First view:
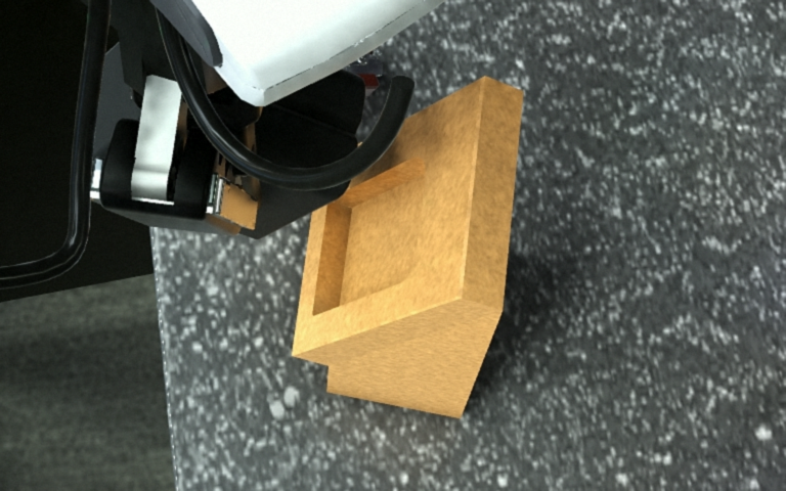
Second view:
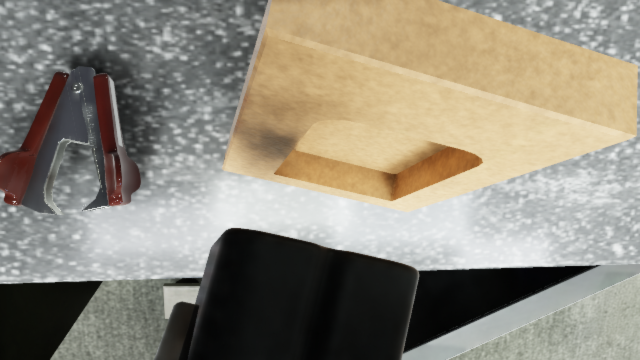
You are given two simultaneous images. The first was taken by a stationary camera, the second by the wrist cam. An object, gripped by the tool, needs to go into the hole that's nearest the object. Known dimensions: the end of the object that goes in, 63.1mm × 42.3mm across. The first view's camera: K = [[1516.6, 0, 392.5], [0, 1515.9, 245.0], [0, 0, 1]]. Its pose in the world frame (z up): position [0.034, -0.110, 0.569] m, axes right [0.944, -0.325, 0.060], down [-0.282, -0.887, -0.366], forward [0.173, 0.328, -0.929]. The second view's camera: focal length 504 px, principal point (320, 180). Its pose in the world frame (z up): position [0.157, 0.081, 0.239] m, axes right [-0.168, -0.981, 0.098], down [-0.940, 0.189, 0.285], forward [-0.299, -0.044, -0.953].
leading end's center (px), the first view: (313, 159)
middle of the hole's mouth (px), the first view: (367, 236)
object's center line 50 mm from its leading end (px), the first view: (172, 108)
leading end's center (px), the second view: (300, 252)
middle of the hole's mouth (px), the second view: (365, 167)
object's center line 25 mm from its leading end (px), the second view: (279, 355)
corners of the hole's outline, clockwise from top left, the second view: (321, 112), (496, 158), (391, 201), (273, 174)
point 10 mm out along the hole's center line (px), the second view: (359, 201)
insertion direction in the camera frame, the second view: [0.17, -0.95, 0.24]
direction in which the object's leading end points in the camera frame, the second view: [0.19, -0.95, 0.23]
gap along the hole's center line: 28 mm
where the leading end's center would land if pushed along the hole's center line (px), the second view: (319, 146)
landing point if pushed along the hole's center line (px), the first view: (387, 184)
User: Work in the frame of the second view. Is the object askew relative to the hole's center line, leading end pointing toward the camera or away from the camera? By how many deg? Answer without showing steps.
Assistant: toward, 1°
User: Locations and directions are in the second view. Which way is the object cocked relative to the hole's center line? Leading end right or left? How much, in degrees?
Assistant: right, 1°
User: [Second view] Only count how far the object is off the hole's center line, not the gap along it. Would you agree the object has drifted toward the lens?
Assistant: Yes
